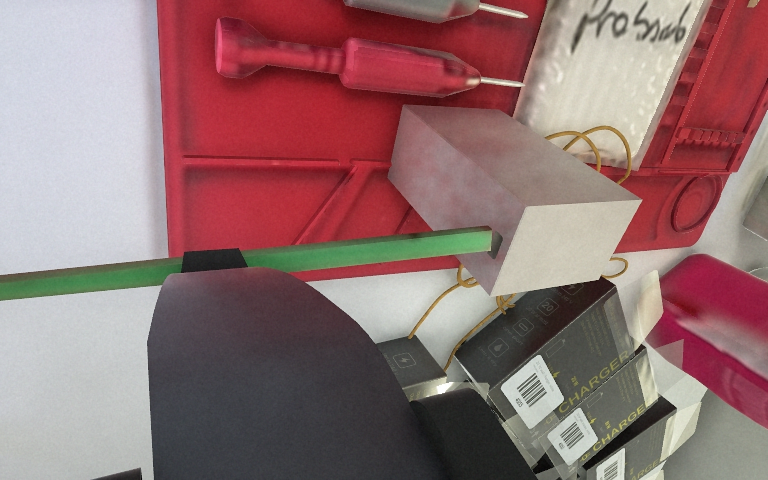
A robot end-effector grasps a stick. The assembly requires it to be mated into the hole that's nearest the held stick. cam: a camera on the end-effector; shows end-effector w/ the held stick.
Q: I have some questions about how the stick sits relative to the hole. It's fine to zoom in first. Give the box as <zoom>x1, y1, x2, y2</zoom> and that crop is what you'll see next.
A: <zoom>380, 130, 550, 300</zoom>
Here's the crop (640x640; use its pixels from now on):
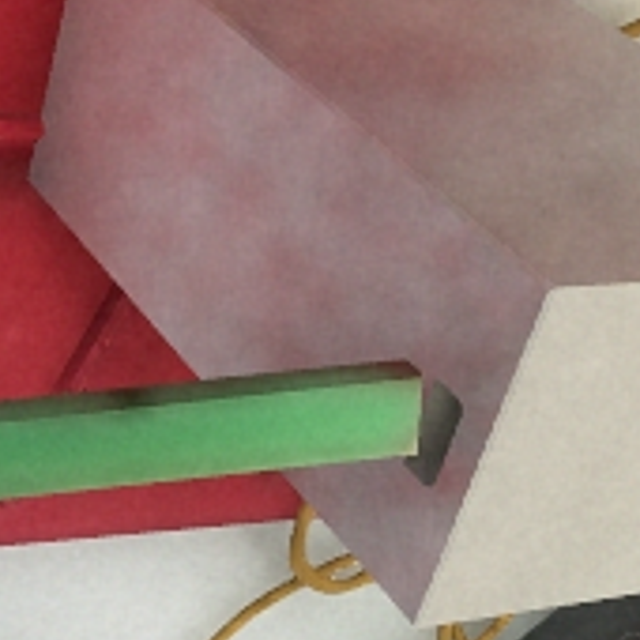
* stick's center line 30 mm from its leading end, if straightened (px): x=53, y=446
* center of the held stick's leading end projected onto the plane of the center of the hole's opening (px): x=478, y=406
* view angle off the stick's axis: 51.6°
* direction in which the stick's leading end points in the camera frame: [0.90, -0.08, 0.43]
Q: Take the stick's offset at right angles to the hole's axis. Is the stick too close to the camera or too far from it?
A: Too close
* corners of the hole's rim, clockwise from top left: x=436, y=376, x=465, y=405, x=431, y=493, x=403, y=463
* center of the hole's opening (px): x=433, y=435
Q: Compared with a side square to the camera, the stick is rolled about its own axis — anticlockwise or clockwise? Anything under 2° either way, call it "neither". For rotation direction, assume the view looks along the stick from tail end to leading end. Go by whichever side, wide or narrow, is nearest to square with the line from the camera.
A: clockwise
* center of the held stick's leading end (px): x=421, y=412
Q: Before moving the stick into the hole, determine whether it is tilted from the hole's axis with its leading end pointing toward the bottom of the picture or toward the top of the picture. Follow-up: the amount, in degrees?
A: up, 0.3°
